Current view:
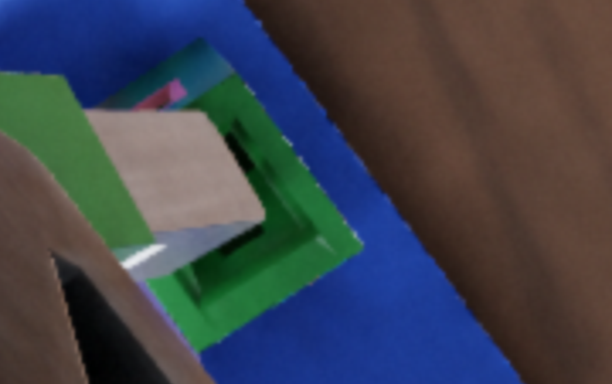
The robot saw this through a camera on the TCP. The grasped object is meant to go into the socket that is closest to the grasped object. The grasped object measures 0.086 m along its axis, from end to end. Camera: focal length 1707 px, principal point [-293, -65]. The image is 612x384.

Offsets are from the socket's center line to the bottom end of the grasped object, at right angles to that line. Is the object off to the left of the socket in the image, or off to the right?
It's off to the left.
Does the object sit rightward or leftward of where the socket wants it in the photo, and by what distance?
Leftward, 2.4 mm
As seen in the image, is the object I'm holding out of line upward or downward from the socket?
upward
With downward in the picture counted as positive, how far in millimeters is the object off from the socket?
-4.1 mm
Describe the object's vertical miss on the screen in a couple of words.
Too far up
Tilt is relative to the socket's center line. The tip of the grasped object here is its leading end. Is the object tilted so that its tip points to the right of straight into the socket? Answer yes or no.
yes
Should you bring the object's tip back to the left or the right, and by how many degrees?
The left, 26°
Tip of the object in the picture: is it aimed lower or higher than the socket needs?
lower
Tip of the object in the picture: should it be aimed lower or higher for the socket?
higher
